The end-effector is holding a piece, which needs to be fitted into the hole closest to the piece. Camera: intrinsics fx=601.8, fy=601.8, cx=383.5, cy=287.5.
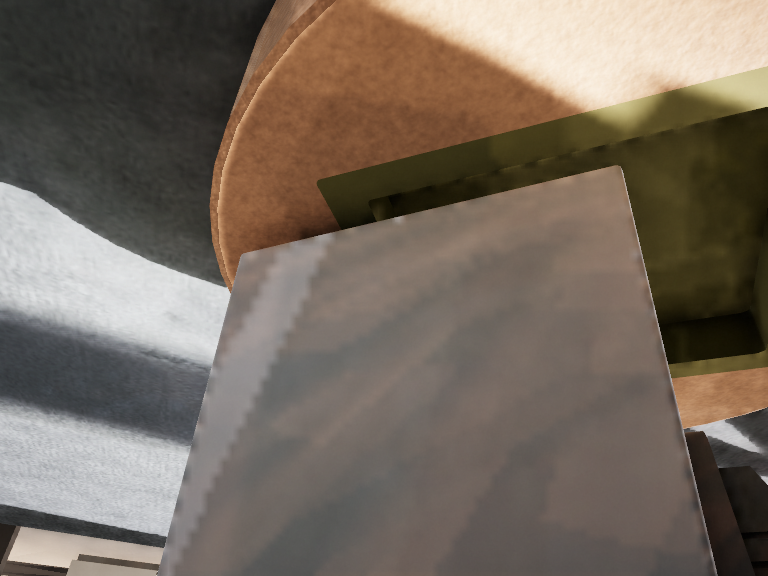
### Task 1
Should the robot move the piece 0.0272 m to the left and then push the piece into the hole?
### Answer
Not yet. That move goes the wrong way. Move the piece 0.0272 m to the right. Then slide it straight in.
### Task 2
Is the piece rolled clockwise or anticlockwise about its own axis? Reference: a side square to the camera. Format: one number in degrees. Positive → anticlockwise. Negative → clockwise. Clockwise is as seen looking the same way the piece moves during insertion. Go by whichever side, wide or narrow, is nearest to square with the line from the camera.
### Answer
14
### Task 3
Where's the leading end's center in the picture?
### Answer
(462, 323)
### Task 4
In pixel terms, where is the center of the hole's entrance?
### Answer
(590, 285)
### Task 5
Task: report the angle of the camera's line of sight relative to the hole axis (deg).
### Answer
53
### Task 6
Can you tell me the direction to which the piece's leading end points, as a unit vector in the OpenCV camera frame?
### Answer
[0.05, -0.78, 0.63]
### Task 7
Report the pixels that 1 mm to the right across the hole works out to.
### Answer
5.0
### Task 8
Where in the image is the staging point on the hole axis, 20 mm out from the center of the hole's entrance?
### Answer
(606, 367)
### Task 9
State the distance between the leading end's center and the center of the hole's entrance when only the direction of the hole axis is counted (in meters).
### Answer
0.0067
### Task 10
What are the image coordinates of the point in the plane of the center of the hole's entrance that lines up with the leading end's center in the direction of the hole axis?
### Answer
(461, 299)
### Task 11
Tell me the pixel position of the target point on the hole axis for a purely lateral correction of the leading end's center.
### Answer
(595, 311)
